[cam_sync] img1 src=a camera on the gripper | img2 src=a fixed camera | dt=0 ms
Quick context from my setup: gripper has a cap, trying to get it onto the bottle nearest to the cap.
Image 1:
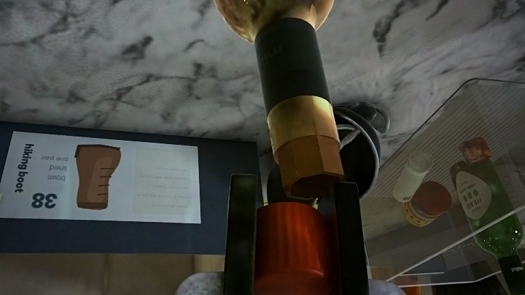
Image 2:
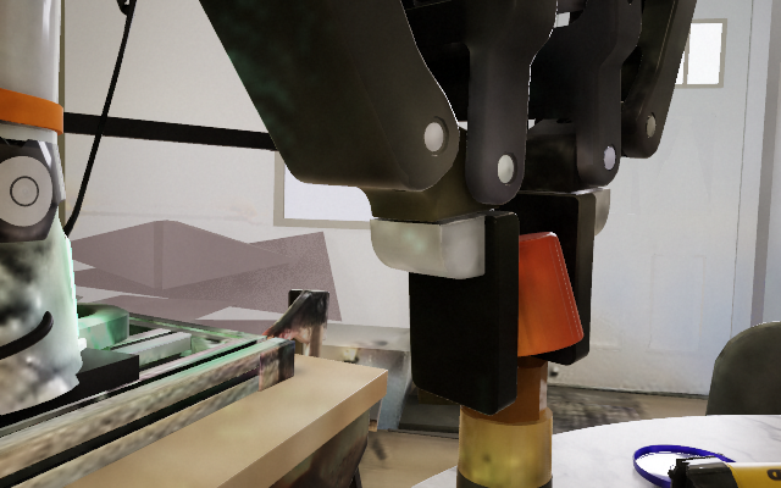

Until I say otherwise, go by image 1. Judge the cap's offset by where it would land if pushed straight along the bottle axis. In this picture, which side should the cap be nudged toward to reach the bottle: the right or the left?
It should be nudged toward the right.
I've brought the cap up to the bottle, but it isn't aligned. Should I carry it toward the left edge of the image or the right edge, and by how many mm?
The right edge, 10 mm
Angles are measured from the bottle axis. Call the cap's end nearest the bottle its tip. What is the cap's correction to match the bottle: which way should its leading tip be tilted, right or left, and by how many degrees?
Left, 3.5 degrees
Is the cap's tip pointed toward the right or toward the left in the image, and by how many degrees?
Toward the right, 3.5°
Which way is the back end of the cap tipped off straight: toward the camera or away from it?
The back end is tipped toward the camera.
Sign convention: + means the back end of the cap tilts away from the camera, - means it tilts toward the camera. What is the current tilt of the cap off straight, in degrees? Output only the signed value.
-10.7
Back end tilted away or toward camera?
toward
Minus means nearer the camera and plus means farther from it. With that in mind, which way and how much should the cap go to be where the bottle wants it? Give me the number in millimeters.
-8 mm
